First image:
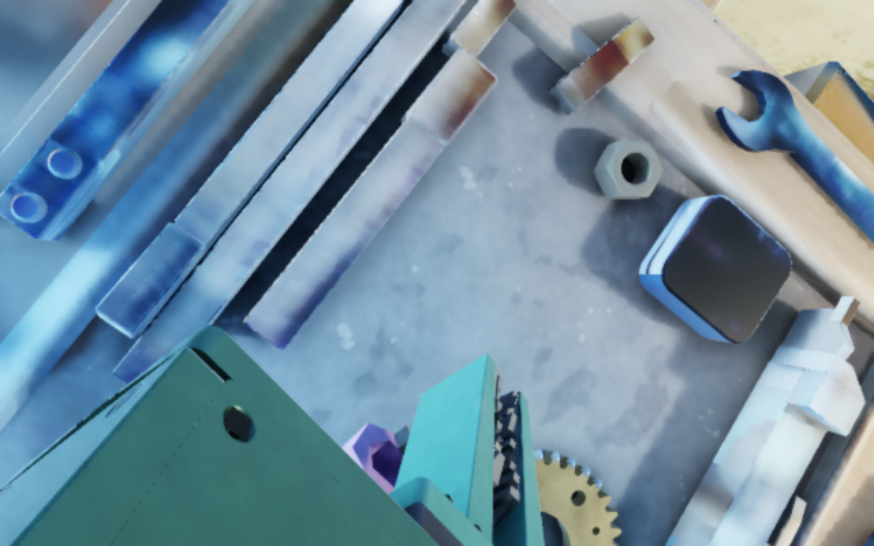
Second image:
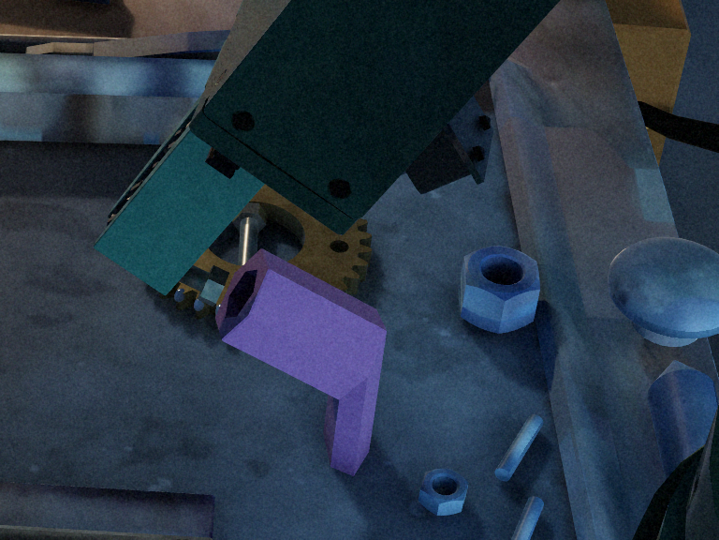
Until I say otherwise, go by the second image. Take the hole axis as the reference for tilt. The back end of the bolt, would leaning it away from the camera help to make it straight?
No

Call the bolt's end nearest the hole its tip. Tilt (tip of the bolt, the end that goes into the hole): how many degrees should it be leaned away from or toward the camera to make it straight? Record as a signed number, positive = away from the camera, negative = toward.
15°

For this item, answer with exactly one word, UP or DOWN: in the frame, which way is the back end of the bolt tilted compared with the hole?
DOWN

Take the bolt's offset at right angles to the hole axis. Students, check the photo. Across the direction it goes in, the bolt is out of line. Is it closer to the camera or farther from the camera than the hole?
Farther

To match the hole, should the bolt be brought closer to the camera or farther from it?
Closer

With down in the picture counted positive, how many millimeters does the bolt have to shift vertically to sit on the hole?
-1.5 mm

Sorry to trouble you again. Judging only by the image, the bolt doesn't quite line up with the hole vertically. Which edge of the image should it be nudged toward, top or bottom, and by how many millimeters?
Top, 1.5 mm

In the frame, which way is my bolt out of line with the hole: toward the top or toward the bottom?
bottom
